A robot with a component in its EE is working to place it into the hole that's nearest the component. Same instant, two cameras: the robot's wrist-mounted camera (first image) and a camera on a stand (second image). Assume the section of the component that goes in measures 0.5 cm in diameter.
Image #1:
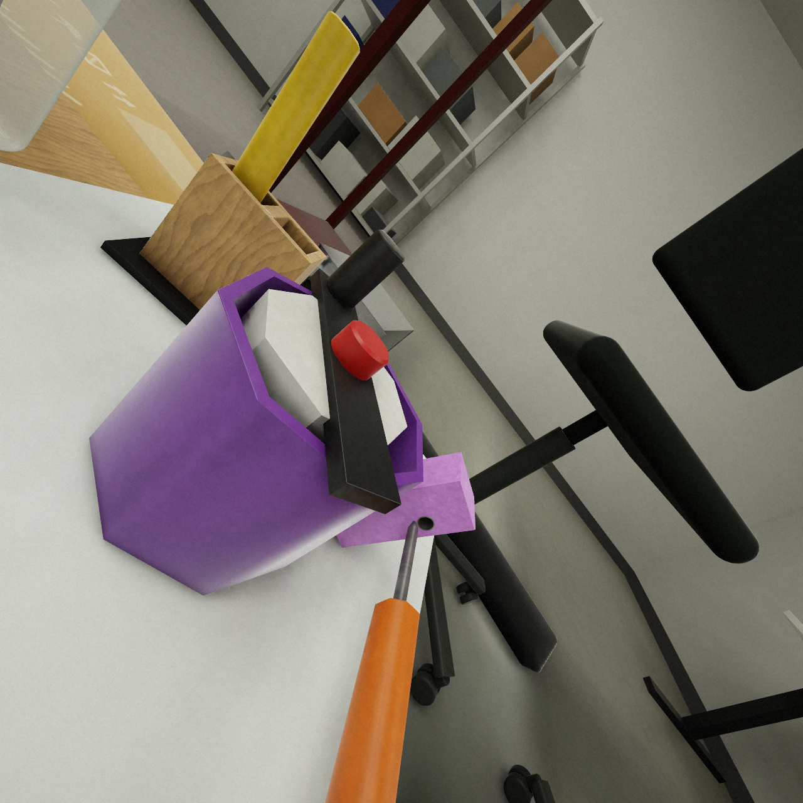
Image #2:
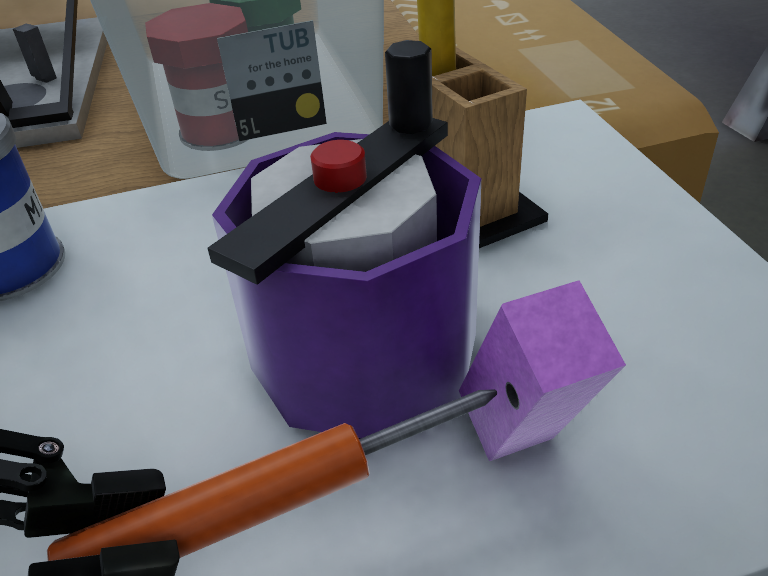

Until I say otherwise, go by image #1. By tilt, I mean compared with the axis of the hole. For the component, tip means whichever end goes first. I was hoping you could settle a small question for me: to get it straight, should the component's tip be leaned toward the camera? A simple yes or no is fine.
No

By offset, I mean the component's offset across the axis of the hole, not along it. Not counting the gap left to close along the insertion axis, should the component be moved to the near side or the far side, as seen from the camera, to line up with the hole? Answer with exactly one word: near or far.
far

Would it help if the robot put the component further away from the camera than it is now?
Yes

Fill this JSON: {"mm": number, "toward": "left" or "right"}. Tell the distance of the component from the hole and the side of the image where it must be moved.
{"mm": 5.3, "toward": "right"}

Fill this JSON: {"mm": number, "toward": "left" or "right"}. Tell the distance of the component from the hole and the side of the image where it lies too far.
{"mm": 5.3, "toward": "left"}
